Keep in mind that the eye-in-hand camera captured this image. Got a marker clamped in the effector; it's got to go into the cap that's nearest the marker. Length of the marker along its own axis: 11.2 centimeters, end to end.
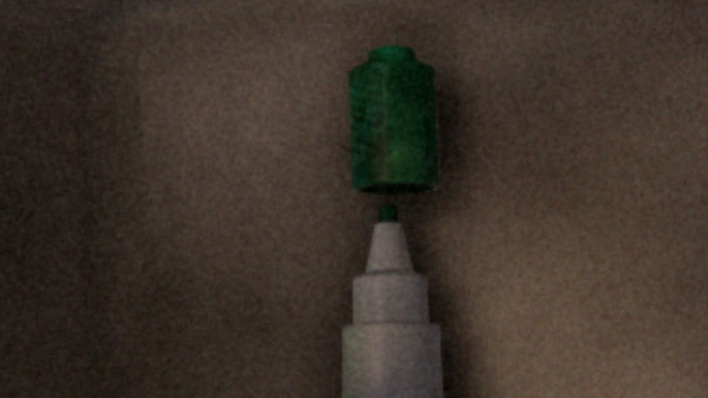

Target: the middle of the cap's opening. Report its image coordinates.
(396, 189)

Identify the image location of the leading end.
(387, 205)

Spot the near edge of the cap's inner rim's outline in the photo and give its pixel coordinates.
(396, 184)

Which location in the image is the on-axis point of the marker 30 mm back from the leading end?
(392, 374)

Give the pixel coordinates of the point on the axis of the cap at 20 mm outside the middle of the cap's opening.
(400, 300)

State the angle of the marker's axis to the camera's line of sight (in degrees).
77.0 degrees

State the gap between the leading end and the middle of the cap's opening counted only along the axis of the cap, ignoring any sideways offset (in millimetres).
3 mm

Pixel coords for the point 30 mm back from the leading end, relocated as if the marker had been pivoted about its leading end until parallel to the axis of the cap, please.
(393, 373)

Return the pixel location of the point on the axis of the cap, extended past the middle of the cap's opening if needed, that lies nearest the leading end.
(396, 203)

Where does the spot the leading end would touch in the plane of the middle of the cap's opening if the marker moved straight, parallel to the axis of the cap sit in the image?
(387, 191)

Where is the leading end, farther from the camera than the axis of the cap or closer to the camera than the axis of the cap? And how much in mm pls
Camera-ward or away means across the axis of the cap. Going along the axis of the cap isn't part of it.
Unclear from this view: probably between 9 mm closer and 5 mm farther. A closer look or another angle would help.
